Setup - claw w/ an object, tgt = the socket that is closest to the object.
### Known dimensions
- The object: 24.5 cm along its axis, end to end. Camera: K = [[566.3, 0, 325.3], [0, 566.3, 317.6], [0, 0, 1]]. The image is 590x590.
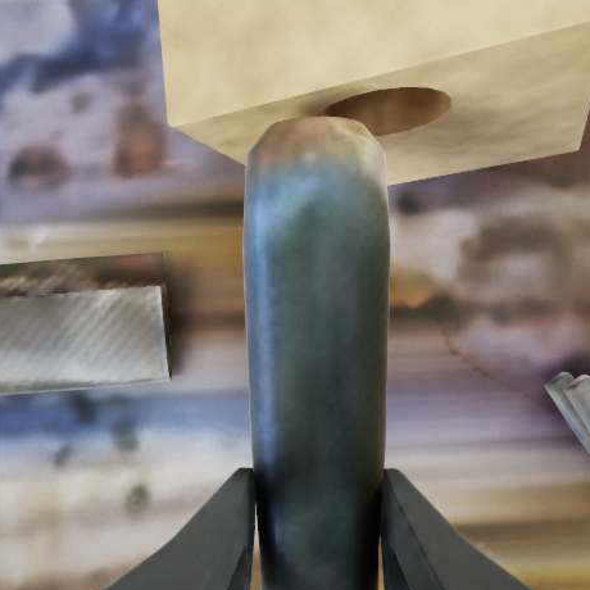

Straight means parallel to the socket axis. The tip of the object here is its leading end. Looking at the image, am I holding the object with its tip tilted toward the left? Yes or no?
No
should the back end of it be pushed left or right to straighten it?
right
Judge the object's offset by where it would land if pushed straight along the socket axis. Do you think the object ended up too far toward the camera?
Yes
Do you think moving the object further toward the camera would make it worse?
Yes
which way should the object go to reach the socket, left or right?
right
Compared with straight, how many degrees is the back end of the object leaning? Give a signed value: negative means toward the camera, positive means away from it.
+5°
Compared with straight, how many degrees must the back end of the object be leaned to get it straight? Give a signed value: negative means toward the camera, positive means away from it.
-5°
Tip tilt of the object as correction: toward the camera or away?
As correction, the tip should be tilted 5° away from the camera.
